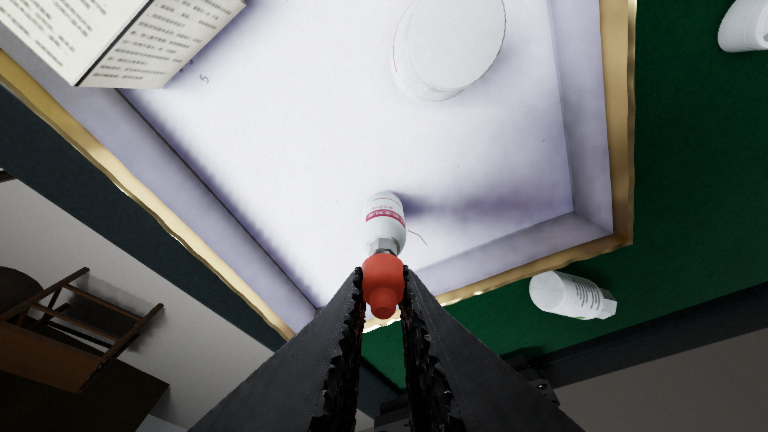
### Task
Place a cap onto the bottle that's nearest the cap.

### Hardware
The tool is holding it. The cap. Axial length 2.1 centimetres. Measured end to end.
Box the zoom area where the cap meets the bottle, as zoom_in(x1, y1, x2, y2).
zoom_in(310, 190, 450, 330)
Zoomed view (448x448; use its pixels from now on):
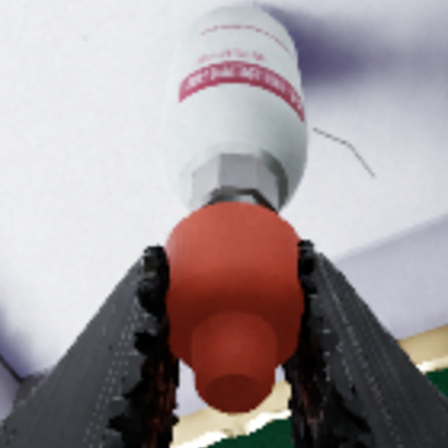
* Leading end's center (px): (233, 257)
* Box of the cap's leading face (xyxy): [161, 200, 304, 309]
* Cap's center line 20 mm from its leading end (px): (234, 386)
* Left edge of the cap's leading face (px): (161, 258)
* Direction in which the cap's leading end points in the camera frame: [-0.01, -0.48, 0.87]
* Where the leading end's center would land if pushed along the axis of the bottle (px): (232, 196)
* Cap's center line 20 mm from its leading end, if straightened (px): (234, 383)
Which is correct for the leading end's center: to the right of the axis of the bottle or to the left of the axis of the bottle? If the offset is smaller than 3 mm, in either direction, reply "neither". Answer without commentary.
neither
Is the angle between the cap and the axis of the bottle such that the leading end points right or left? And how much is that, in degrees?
0 degrees
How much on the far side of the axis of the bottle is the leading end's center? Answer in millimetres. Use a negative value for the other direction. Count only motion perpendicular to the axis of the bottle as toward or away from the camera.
-5.2
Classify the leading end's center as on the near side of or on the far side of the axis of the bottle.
Near side
